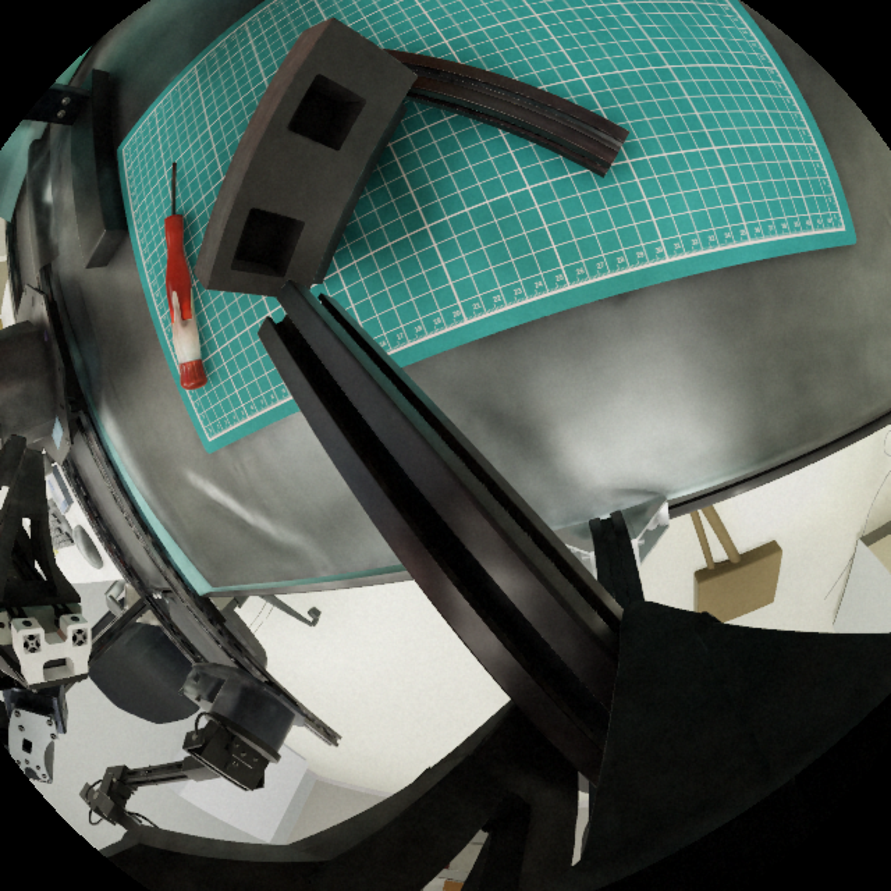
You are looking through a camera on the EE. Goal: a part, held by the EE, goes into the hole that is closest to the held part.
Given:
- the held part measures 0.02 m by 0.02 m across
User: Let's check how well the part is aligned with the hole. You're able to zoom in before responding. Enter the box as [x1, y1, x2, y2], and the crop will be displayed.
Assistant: [100, 130, 530, 560]
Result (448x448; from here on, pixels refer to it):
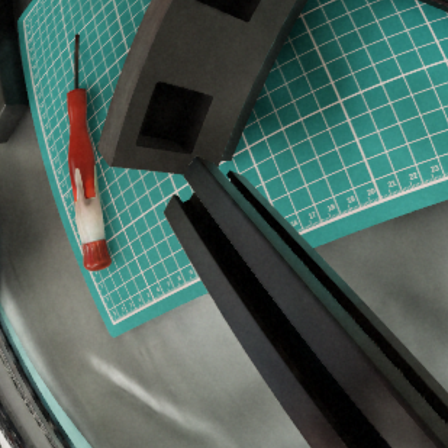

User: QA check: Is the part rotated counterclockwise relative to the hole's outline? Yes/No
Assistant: No

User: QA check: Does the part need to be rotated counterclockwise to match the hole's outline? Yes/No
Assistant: Yes

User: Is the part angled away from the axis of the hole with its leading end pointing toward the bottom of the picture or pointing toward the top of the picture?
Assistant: Up

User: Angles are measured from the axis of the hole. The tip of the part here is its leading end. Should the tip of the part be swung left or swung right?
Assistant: It should be swung left.

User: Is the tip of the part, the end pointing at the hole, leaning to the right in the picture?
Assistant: Yes

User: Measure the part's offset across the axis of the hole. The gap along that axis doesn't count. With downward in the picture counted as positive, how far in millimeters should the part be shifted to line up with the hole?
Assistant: -16 mm

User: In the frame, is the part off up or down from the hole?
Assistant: down
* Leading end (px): (205, 194)
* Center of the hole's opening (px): (174, 119)
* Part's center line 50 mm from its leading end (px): (286, 301)
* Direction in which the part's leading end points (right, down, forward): [-0.60, -0.68, 0.41]
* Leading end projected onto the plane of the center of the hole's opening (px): (173, 166)
